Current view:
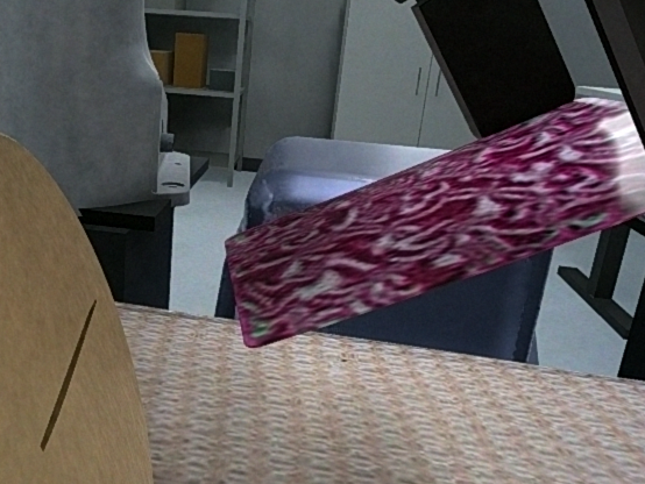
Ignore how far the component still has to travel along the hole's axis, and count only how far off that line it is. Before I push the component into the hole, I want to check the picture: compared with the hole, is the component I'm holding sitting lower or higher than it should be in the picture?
higher
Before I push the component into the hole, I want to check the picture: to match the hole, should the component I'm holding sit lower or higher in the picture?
lower
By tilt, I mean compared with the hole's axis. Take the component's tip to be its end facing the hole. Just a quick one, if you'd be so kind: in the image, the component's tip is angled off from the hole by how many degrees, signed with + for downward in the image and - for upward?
+3°
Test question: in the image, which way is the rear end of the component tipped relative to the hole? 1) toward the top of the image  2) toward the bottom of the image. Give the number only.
1
